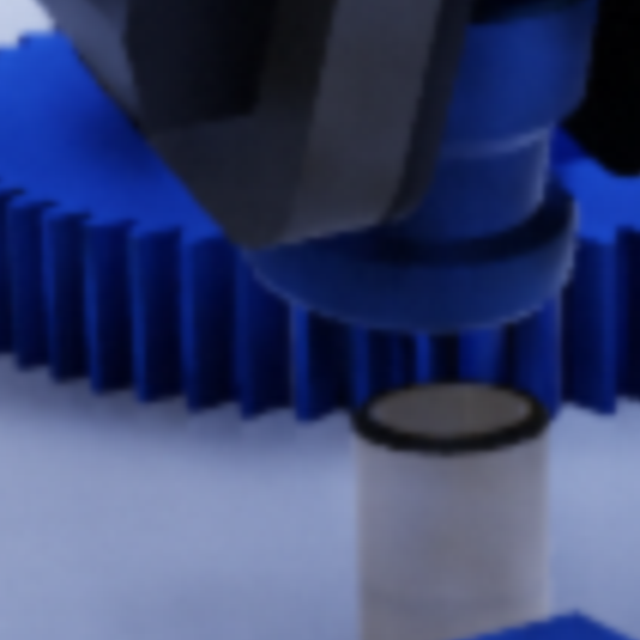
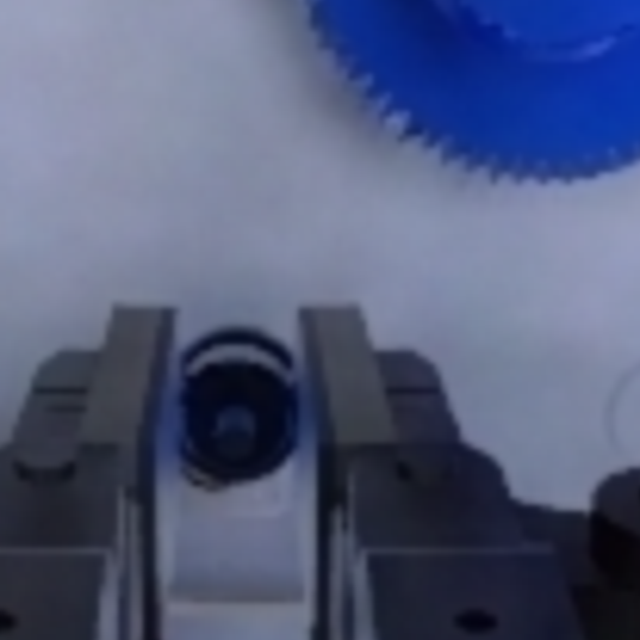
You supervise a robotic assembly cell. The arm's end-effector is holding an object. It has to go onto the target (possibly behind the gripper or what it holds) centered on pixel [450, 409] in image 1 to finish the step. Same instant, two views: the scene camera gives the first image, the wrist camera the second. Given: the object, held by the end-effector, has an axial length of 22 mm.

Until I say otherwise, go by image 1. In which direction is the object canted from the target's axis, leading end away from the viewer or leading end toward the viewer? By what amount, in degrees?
Away, 11°
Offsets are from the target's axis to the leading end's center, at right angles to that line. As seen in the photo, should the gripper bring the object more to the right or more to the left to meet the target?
It should bring it more to the right.
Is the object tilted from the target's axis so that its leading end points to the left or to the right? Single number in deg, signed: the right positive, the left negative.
-7
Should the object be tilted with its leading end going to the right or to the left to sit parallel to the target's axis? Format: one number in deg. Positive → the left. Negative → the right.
-7
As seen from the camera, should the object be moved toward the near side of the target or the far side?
near
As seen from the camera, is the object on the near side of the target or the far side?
far
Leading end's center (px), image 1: (401, 258)
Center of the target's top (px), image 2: (212, 455)
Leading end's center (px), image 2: (237, 385)
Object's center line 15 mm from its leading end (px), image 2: (235, 422)
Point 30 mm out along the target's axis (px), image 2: (200, 478)
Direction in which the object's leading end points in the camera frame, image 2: [0.00, -0.08, 1.00]
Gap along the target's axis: 4.1 mm
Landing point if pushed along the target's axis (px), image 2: (237, 384)
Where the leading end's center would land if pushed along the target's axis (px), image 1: (403, 346)
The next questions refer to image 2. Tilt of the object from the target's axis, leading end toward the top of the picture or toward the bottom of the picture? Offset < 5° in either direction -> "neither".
Up
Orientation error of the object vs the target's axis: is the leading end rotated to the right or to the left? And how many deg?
Left, 1°
